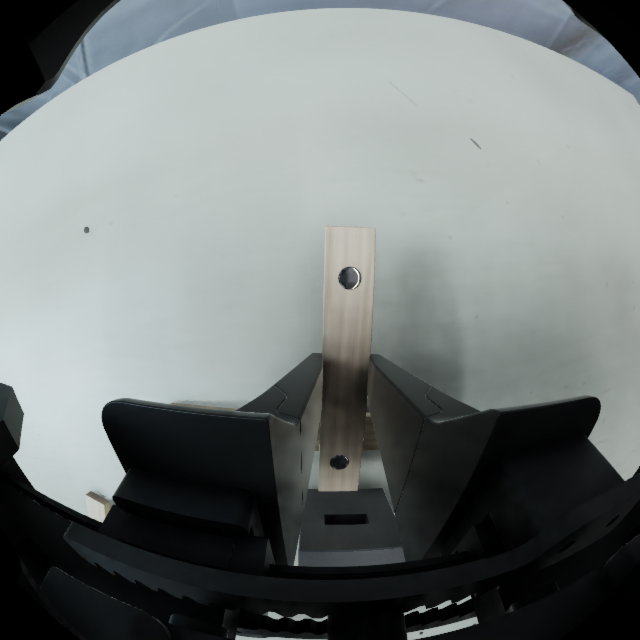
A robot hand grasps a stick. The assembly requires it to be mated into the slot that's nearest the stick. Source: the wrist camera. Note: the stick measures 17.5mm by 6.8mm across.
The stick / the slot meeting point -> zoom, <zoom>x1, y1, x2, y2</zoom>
<zoom>230, 340, 480, 590</zoom>
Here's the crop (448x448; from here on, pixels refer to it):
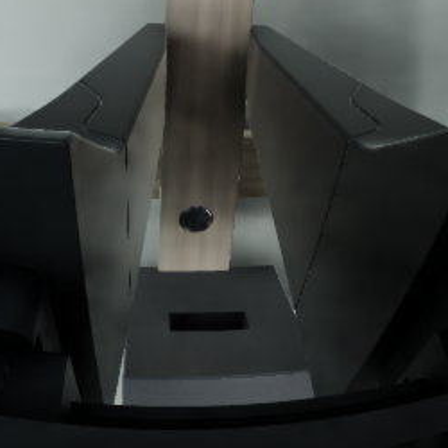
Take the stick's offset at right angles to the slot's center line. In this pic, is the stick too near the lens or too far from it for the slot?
Too far
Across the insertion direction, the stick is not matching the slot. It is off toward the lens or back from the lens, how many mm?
Back from the lens, 8.4 mm.
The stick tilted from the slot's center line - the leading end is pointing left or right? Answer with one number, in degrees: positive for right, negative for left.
-1
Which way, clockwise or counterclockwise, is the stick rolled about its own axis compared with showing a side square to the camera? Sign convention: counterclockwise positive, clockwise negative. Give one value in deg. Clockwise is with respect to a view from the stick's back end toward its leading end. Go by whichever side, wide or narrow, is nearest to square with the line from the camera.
6
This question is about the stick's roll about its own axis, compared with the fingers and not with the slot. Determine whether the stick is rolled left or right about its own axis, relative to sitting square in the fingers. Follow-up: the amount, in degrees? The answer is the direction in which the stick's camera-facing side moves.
0°
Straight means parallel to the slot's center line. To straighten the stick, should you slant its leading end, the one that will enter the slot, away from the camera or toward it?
toward
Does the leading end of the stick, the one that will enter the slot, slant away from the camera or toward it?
away
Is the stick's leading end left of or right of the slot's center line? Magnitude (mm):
Left, 4.7 mm
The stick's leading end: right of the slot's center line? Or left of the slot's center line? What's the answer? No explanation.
Left
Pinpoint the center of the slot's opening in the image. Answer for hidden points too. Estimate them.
(208, 321)
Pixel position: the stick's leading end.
(193, 263)
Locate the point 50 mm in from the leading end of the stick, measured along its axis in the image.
(204, 86)
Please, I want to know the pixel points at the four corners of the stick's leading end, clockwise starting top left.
(158, 255), (226, 254), (229, 271), (158, 271)
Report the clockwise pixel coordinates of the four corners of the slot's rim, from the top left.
(168, 312), (244, 311), (249, 329), (169, 331)
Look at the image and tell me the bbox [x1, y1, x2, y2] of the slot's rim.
[168, 311, 249, 331]
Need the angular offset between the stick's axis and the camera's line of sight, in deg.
48°
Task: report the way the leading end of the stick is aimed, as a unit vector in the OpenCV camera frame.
[-0.02, 0.99, 0.17]
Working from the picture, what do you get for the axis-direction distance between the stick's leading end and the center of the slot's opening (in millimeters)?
12.7 mm
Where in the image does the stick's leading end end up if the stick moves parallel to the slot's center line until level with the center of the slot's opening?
(191, 303)
